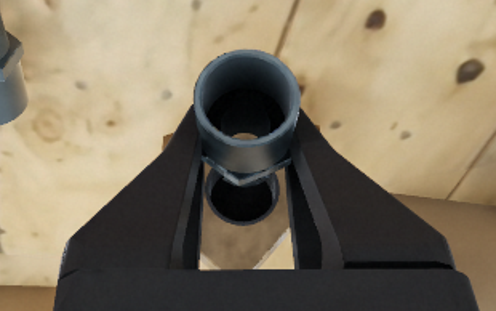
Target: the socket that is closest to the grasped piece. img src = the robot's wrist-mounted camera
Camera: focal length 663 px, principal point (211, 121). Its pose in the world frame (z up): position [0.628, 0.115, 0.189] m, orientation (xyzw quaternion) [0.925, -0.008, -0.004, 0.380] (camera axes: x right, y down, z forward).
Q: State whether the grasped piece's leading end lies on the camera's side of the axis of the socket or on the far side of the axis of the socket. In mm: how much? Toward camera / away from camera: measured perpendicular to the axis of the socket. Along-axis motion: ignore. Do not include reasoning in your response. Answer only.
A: far side, 2.7 mm
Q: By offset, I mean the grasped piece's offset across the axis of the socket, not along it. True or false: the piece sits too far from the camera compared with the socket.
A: True
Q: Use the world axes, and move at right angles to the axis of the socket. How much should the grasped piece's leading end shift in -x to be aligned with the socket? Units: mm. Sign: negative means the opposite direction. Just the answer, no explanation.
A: +0.1
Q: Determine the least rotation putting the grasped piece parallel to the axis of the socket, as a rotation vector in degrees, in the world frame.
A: [1, 0, -1]
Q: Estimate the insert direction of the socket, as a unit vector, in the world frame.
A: [0.01, -0.91, -0.41]
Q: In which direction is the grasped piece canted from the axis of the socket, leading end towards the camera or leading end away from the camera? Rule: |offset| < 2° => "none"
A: none
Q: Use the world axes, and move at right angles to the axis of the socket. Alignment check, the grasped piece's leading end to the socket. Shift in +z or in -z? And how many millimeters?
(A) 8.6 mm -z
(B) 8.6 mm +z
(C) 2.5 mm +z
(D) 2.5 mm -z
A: C
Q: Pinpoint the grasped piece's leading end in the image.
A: (244, 153)
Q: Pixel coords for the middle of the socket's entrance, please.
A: (242, 188)
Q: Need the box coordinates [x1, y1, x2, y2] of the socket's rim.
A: [209, 157, 275, 221]
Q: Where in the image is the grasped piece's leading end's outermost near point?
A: (241, 187)
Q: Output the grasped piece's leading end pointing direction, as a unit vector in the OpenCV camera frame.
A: [0.03, 0.37, 0.93]
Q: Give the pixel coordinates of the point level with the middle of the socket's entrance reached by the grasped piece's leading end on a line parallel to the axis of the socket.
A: (242, 180)
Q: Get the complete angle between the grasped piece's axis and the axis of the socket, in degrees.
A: 1°
